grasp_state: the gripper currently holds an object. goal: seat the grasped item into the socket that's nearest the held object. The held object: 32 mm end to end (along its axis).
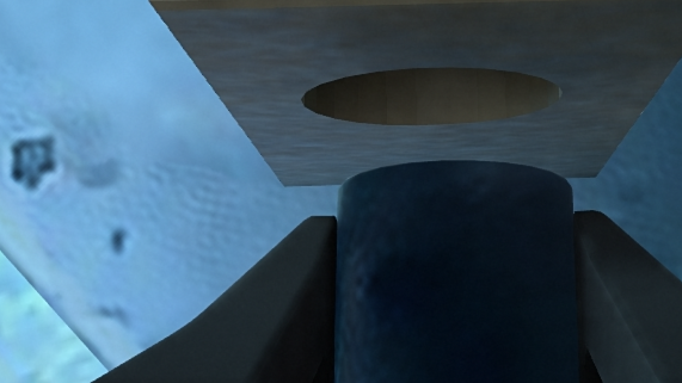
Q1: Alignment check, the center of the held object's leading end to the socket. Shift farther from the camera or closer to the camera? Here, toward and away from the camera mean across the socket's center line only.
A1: farther
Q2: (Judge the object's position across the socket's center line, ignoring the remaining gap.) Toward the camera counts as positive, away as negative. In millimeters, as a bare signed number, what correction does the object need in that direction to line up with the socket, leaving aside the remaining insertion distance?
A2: -8
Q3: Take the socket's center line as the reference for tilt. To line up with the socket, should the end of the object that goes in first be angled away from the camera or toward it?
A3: toward
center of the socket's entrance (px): (432, 99)
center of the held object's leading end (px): (455, 186)
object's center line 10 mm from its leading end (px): (455, 284)
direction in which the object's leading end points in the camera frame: [-0.01, -0.94, 0.33]
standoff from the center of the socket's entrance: 11 mm
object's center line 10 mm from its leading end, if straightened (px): (458, 285)
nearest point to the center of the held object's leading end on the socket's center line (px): (434, 198)
